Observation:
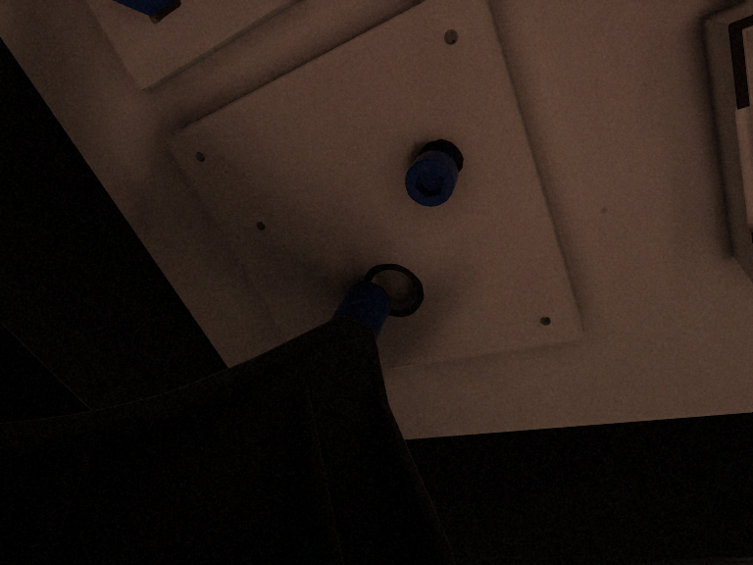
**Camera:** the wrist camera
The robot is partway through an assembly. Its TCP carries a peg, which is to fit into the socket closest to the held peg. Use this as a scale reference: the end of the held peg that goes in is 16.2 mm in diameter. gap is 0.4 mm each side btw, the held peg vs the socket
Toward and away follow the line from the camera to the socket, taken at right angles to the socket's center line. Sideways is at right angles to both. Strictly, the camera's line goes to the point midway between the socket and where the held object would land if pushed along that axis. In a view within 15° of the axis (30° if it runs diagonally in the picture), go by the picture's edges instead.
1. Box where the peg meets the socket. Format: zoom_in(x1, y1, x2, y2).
zoom_in(320, 210, 460, 350)
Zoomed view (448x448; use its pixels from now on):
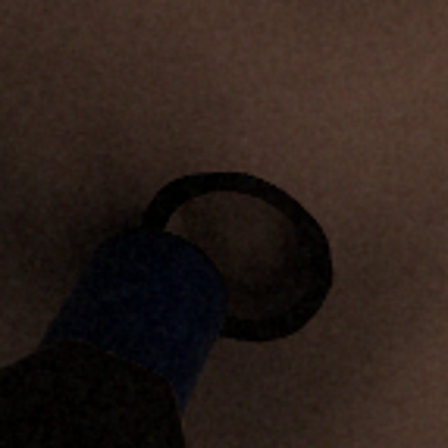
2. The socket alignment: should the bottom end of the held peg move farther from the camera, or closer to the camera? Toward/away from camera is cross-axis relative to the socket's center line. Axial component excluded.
closer
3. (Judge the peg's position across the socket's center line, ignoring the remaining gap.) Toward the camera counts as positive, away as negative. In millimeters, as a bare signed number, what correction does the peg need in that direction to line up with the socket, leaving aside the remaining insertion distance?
5
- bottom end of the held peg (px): (157, 289)
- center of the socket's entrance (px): (235, 259)
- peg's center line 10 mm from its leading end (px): (130, 341)
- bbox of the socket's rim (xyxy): [161, 191, 311, 324]
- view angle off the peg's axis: 38°
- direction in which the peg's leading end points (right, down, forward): [0.27, -0.51, 0.82]
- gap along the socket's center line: 5 mm
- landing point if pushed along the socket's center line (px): (170, 265)
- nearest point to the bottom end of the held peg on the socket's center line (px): (223, 283)
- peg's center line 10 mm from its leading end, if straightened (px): (128, 341)
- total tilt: 1°
